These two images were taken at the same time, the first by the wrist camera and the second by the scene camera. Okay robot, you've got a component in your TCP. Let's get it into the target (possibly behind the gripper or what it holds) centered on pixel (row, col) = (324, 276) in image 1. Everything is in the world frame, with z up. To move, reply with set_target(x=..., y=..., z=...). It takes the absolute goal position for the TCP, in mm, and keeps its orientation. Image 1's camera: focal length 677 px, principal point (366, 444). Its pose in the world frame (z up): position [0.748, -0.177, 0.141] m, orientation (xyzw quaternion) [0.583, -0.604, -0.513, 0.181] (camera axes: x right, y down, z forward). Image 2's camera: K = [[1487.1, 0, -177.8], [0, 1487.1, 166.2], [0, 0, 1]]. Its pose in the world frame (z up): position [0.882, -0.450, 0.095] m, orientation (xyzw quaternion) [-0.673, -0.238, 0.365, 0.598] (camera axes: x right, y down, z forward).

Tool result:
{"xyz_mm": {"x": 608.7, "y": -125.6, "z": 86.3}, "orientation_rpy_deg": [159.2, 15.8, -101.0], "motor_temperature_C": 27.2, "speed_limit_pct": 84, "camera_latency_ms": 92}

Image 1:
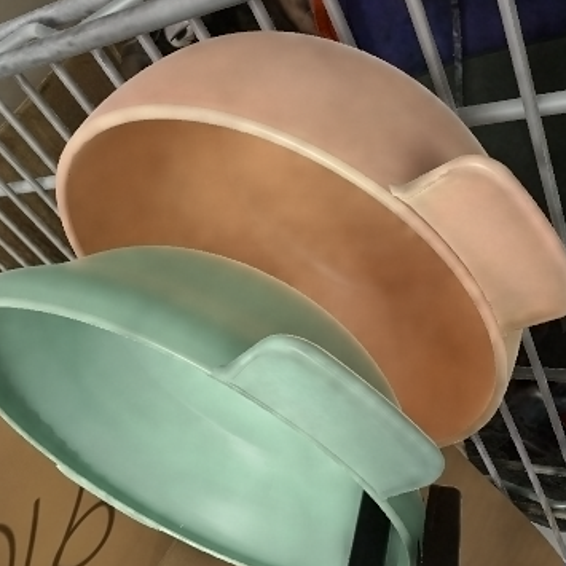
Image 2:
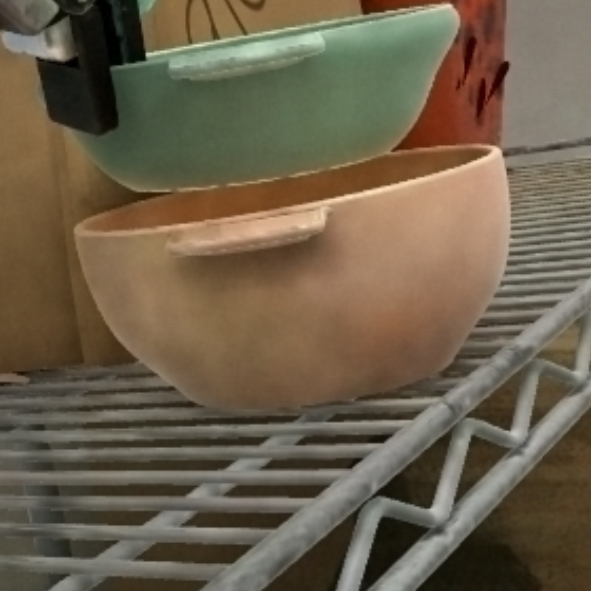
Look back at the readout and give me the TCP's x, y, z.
{"x": 608.7, "y": -125.6, "z": 86.3}
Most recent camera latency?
92 ms
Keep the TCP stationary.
set_target(x=608.7, y=-125.6, z=86.3)
